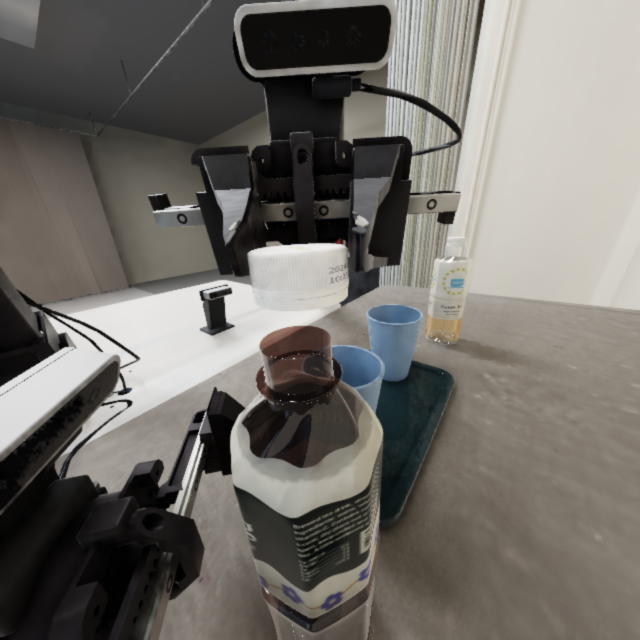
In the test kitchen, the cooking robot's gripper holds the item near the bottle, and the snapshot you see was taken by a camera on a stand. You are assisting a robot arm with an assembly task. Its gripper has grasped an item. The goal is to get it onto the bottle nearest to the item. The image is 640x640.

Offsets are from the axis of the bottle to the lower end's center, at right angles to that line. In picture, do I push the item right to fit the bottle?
No
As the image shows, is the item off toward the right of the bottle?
Yes
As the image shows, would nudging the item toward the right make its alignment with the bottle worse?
Yes
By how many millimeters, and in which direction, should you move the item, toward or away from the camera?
2 mm toward the camera
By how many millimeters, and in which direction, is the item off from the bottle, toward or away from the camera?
2 mm away from the camera
